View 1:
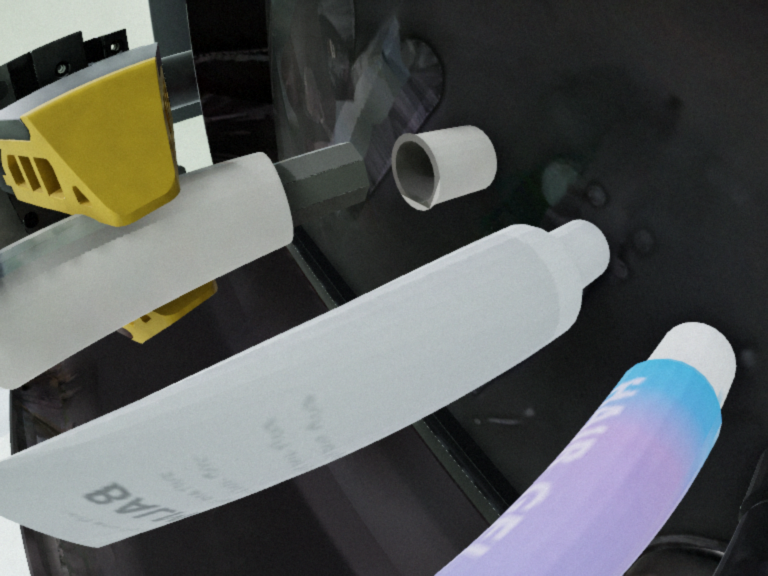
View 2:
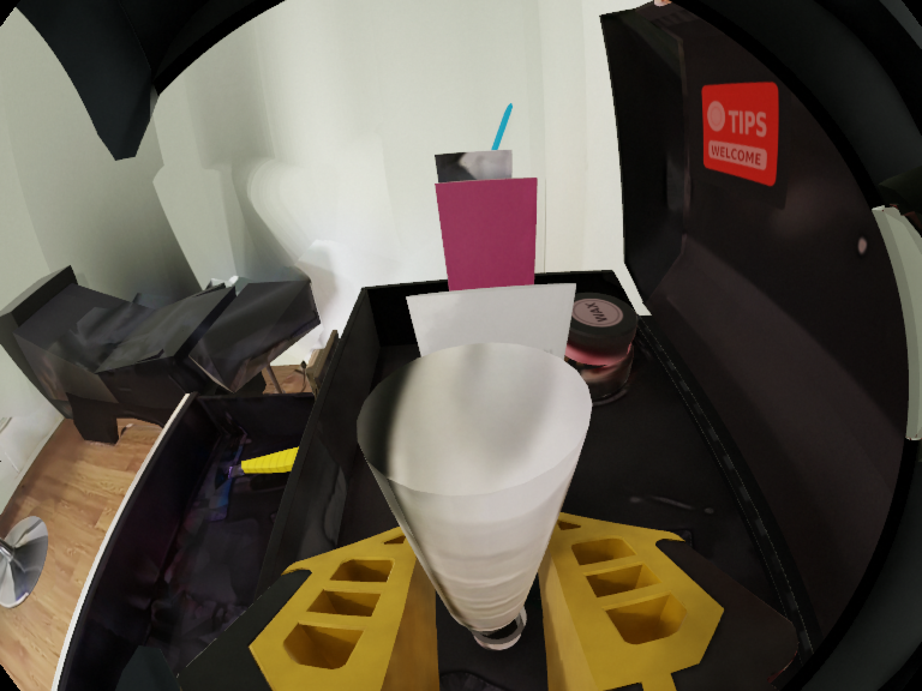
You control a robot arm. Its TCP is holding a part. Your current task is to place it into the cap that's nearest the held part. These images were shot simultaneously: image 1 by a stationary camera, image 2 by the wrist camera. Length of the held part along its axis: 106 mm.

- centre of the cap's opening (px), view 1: (414, 172)
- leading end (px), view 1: (352, 171)
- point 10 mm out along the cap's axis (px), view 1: (385, 180)
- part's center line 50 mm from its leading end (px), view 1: (168, 238)
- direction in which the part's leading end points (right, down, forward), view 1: [0.83, -0.39, 0.39]
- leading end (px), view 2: (485, 613)
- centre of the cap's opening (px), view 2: (496, 617)
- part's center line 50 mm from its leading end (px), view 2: (483, 564)
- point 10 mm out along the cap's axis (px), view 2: (496, 612)
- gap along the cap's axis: 19.2 mm
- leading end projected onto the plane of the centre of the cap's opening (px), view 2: (486, 624)
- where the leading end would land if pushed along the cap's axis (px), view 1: (410, 156)
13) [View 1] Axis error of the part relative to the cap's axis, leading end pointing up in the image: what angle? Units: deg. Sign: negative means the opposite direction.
1
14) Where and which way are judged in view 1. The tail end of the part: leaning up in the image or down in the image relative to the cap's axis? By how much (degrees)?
down, 1°
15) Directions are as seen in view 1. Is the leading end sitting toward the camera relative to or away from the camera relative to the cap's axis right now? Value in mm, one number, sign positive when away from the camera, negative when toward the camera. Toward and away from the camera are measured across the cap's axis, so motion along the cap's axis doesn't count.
-0.2
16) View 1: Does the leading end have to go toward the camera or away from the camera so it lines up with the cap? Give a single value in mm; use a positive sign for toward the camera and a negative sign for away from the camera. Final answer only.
-0.2
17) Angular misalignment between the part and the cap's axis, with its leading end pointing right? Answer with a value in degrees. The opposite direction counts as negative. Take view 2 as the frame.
-1
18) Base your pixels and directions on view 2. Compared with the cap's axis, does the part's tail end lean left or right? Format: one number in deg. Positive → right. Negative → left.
1
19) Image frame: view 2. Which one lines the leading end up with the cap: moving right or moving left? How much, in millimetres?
right, 4.0 mm
